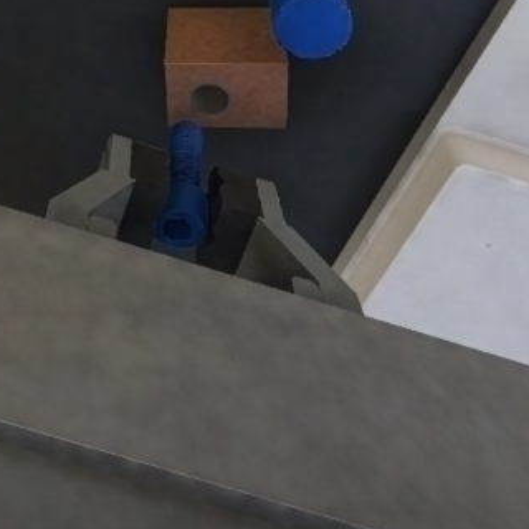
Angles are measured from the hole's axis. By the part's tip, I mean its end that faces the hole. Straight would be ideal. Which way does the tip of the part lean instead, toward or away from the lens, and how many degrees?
Toward the lens, 4°
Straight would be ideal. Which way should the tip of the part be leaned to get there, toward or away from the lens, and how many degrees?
Away from the lens, 4°
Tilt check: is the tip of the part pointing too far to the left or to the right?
right
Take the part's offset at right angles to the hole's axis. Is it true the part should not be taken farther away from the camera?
Yes
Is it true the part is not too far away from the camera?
No
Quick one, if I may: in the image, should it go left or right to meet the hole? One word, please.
right
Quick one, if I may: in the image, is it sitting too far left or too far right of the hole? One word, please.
left
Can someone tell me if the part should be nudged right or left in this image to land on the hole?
It should be nudged right.
